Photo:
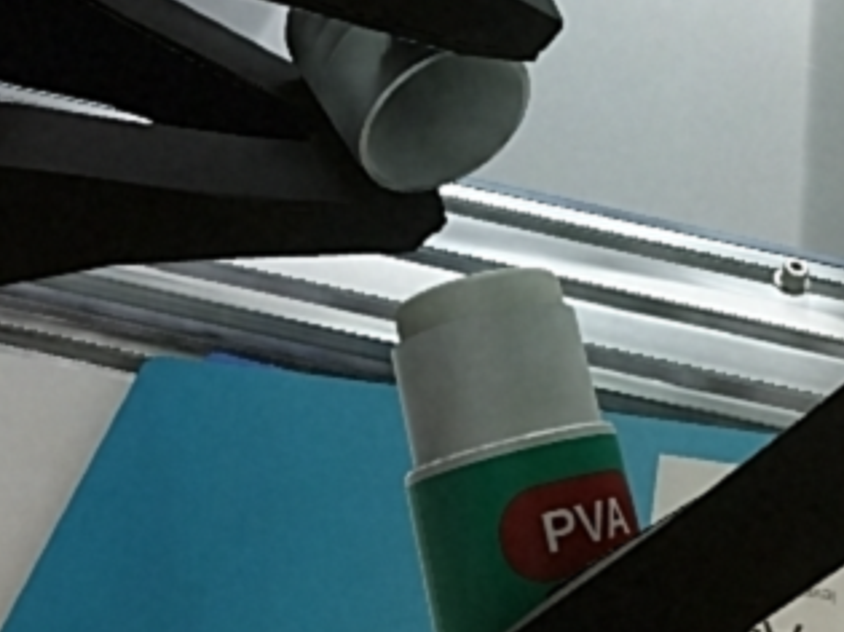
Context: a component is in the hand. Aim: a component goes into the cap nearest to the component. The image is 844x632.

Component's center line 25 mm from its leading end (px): (534, 561)
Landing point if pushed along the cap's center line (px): (389, 161)
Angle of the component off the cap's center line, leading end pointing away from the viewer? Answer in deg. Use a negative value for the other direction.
-21
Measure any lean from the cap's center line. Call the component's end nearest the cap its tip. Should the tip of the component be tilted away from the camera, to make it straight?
Yes
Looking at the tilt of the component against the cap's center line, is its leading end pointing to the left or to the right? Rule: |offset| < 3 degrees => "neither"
Right
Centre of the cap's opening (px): (447, 120)
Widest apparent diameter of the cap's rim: 174 px
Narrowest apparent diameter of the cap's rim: 112 px
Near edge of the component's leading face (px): (449, 277)
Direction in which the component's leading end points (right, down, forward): [-0.25, -0.92, 0.31]
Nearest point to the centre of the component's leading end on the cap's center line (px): (537, 244)
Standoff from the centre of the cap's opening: 19.0 mm
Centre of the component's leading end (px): (475, 290)
